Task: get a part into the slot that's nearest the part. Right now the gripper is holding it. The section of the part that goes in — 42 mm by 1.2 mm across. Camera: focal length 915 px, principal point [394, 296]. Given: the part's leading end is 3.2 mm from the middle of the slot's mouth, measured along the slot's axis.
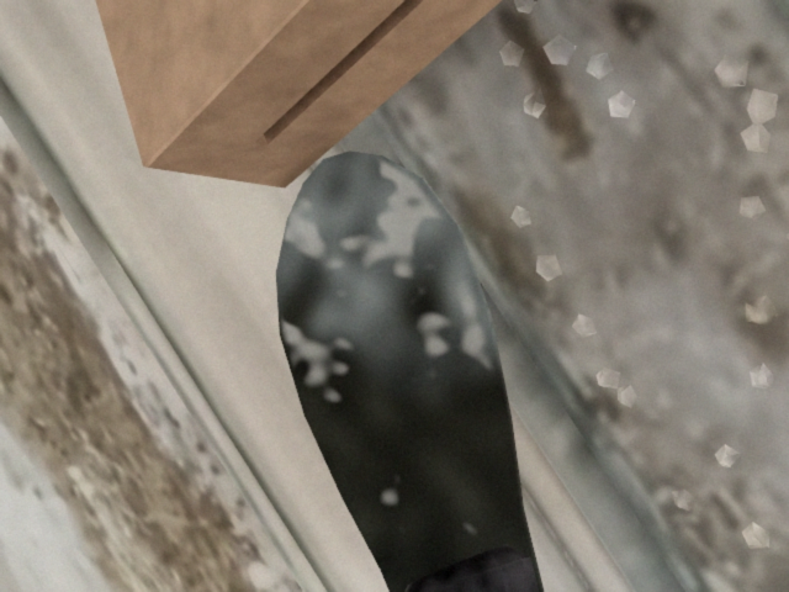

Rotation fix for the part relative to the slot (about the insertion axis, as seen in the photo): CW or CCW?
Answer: CCW
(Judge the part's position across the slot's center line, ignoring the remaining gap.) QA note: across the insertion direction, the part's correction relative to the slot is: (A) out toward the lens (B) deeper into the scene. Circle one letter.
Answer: A
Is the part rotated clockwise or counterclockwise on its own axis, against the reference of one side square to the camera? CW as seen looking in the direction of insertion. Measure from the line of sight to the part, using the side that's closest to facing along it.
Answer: counterclockwise
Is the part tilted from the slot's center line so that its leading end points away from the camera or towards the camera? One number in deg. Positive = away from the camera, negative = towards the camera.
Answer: 5.2
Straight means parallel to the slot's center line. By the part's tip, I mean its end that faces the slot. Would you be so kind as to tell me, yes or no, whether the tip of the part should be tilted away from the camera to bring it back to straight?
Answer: No
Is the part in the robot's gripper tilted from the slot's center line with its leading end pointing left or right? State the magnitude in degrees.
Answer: right, 1.7°
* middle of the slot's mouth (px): [335, 74]
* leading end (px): [325, 159]
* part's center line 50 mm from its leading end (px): [400, 394]
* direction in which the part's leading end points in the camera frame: [-0.29, -0.87, 0.40]
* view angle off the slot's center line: 57.5°
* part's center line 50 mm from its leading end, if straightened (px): [411, 397]
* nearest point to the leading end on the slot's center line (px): [341, 89]
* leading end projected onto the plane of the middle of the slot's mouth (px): [320, 145]
